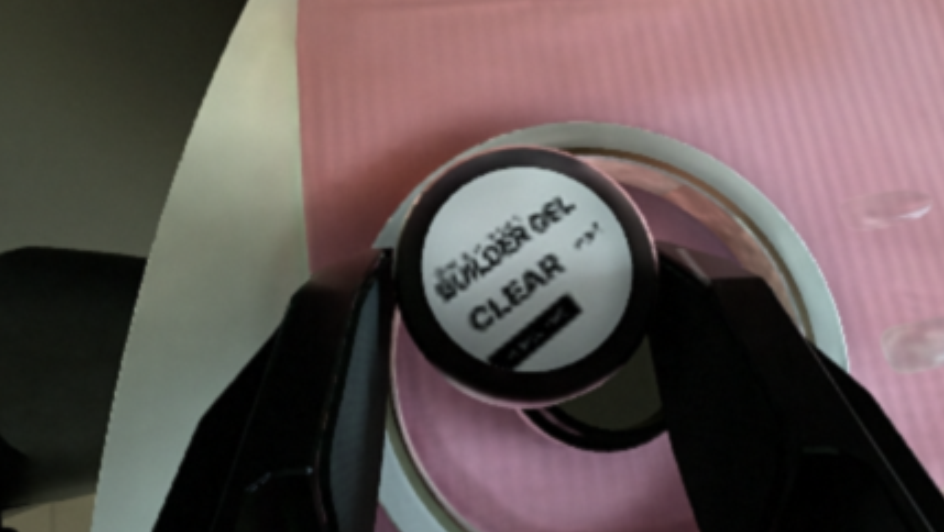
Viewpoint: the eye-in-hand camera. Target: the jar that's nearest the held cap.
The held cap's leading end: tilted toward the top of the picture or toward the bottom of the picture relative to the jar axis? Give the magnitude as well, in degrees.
0°
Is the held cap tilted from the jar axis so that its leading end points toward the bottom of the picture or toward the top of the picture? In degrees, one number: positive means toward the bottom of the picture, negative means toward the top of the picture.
0
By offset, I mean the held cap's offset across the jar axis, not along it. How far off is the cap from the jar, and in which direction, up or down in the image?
6.9 mm up
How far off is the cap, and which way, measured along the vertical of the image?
6.9 mm toward the top
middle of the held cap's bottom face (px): (520, 289)
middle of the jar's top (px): (614, 336)
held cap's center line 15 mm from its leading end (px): (528, 266)
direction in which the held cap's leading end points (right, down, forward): [-0.03, 0.29, 0.96]
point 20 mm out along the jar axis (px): (647, 317)
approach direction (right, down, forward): [-0.04, 0.28, 0.96]
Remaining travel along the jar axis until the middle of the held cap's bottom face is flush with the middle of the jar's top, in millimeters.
Hard to tell from nearly end-on: about 1 to 13 mm. A look from the side would settle it.
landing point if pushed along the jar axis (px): (518, 294)
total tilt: 1°
